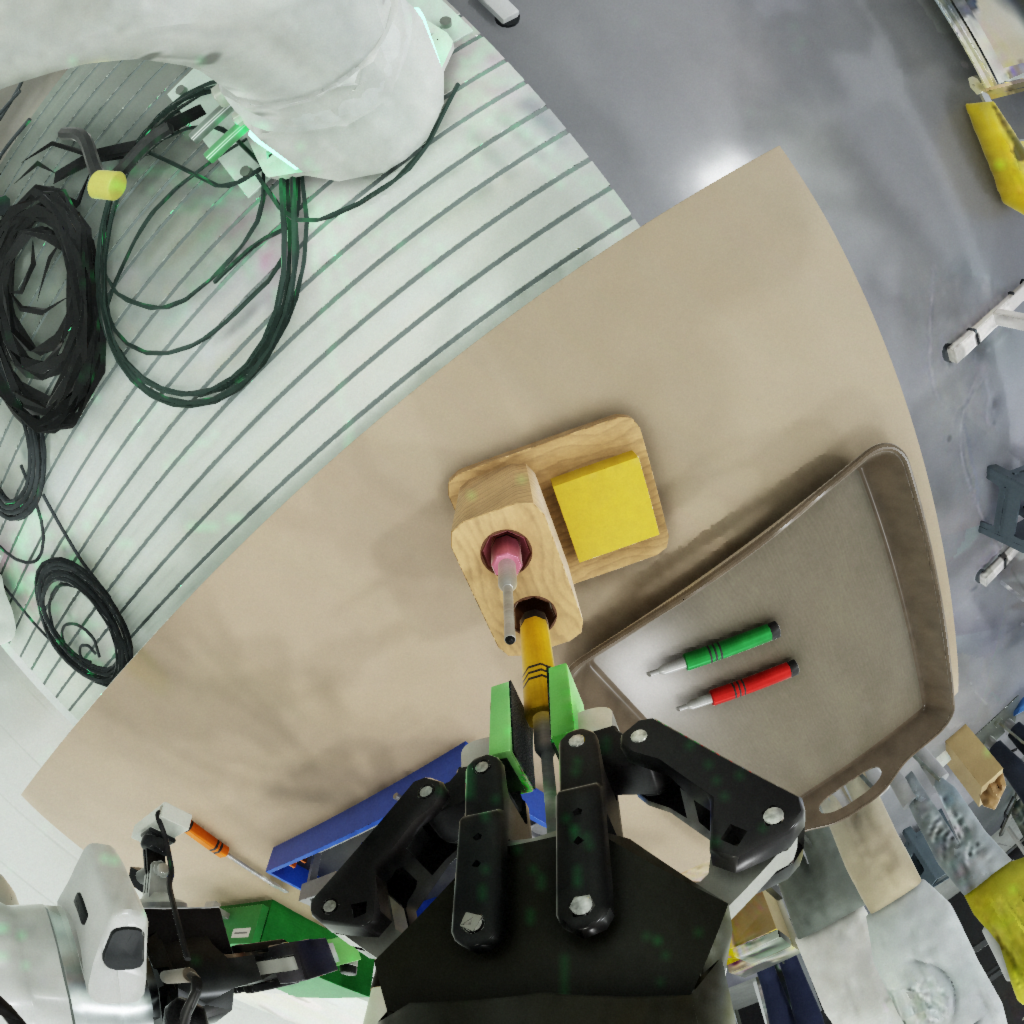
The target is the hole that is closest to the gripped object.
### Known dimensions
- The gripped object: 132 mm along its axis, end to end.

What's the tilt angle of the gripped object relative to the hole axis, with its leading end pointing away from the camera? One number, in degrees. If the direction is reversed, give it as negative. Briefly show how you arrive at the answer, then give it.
Leading end at (533, 620)
50 mm back along its center line: (539, 679)
If it were straight, that would be at (541, 686)
The difference has a component of 6.5 px closer to the camera
At about 1.79 px/mm, that's 6.5 / 1.79 = 3.6 mm
Its tail end leans asin(3.6 / 50) = 4° that way, so its leading end points farther from the camera
Answer: 4

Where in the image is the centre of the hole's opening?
(532, 616)

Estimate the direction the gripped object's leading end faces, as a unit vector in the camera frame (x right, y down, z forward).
[-0.01, -0.31, 0.95]

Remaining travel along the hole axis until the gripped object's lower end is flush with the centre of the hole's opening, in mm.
2.7 mm

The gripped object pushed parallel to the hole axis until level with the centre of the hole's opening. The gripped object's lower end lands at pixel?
(533, 617)
